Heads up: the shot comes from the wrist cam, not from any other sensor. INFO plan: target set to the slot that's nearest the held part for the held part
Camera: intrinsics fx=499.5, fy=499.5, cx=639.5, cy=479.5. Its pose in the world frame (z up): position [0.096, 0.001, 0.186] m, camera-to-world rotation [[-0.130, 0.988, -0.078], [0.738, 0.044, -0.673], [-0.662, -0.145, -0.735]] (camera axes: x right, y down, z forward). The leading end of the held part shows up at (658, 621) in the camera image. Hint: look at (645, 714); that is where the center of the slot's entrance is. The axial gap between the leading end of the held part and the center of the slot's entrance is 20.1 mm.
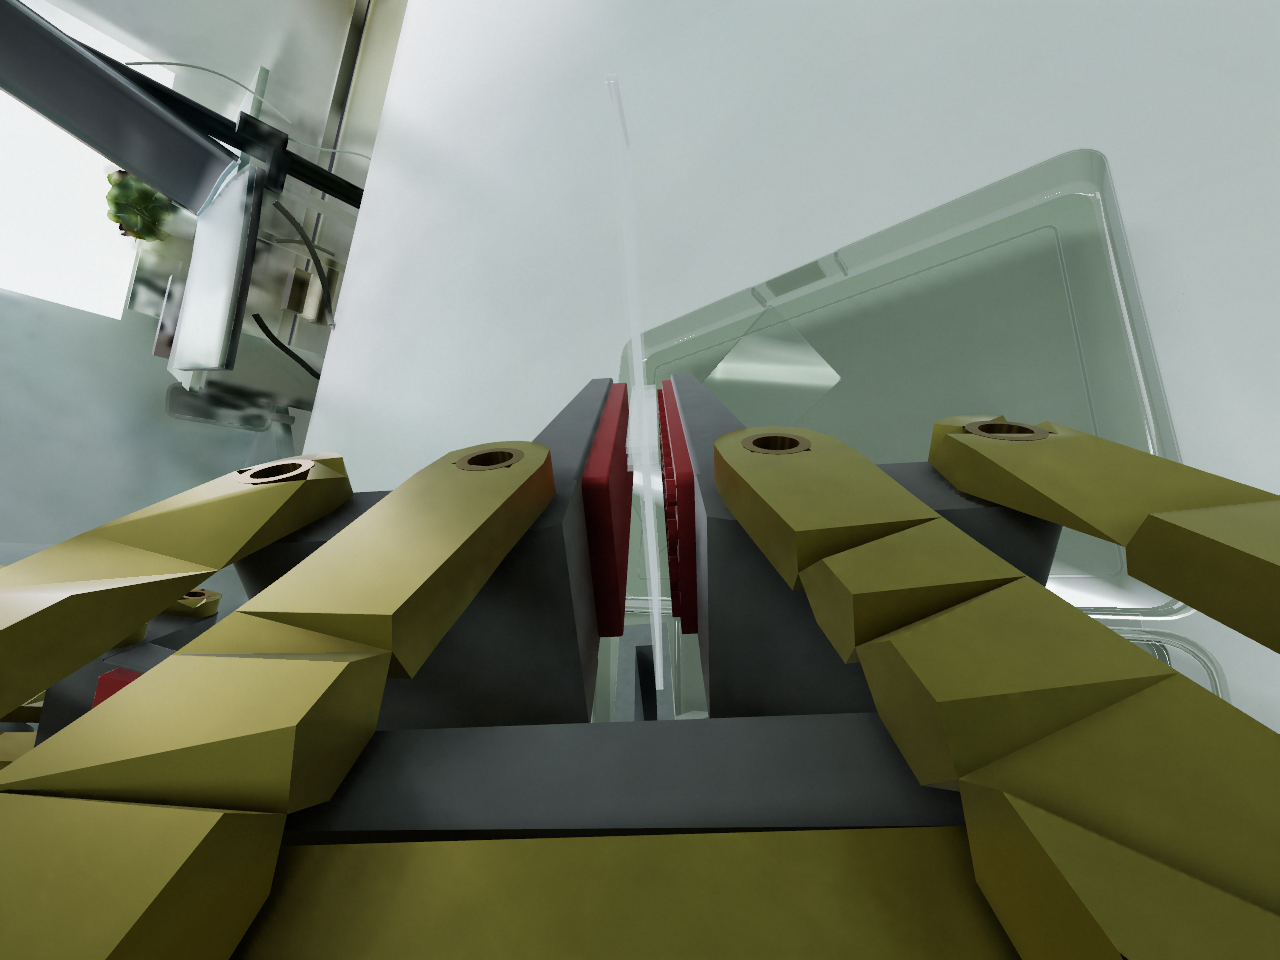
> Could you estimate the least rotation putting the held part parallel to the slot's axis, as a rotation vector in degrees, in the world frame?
[1, 0, 1]
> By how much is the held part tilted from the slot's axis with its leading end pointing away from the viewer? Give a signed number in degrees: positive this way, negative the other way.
+1
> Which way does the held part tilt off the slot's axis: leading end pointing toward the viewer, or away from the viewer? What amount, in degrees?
Away, 1 deg
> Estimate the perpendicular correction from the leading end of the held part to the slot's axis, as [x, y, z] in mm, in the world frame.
[6.3, 3.4, 10.5]
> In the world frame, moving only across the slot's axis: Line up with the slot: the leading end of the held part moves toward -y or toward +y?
+y
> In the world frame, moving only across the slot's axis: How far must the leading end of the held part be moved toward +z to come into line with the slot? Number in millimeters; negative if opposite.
+10.5
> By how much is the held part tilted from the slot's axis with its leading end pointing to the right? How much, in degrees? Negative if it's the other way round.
-1
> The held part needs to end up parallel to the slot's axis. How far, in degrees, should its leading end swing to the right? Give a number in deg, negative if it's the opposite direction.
+1
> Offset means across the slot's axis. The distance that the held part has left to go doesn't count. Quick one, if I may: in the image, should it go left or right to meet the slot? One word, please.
left
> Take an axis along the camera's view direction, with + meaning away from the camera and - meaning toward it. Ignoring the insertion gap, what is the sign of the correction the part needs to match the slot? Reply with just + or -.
-
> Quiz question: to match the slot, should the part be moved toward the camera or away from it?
Toward it
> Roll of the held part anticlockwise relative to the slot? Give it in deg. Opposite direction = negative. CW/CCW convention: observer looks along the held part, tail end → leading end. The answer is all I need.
-1
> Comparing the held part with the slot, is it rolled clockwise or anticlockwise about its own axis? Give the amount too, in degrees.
Clockwise, 1 deg
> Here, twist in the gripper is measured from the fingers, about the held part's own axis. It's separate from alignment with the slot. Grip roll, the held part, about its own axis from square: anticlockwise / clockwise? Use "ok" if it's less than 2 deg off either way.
ok
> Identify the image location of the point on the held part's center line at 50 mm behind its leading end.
(644, 443)
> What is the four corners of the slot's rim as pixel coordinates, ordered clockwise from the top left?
(635, 646), (654, 644), (660, 814), (632, 816)
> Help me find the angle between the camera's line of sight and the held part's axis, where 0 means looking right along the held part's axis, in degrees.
51 deg
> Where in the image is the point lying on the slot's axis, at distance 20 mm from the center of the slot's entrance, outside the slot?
(638, 653)
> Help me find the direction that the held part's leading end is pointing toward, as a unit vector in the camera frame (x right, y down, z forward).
[0.08, 0.91, 0.40]
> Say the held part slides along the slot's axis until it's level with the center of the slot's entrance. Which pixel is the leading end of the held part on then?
(663, 679)
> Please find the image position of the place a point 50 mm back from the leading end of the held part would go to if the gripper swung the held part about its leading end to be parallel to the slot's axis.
(641, 442)
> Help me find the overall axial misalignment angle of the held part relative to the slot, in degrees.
1 deg
